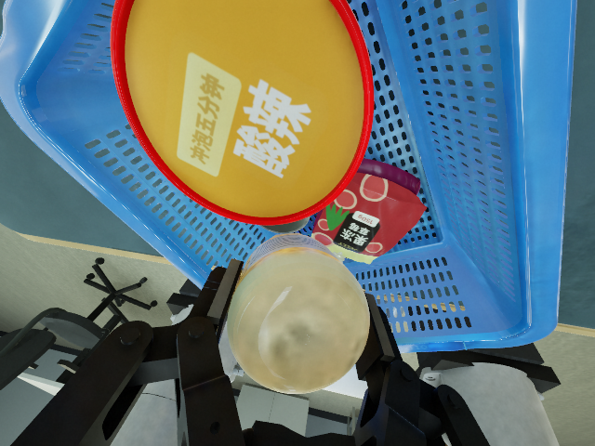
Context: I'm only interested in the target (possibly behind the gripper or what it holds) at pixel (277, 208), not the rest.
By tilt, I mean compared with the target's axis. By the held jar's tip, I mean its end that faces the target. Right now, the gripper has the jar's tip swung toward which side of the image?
Left

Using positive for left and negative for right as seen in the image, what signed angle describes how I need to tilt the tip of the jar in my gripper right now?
-5.9°

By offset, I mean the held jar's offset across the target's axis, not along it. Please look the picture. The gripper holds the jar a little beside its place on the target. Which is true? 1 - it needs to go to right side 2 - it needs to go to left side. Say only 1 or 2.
2

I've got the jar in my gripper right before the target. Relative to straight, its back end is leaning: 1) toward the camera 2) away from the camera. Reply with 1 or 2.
1

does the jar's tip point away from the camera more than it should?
yes

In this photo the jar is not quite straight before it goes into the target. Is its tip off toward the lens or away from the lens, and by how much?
Away from the lens, 34.5°
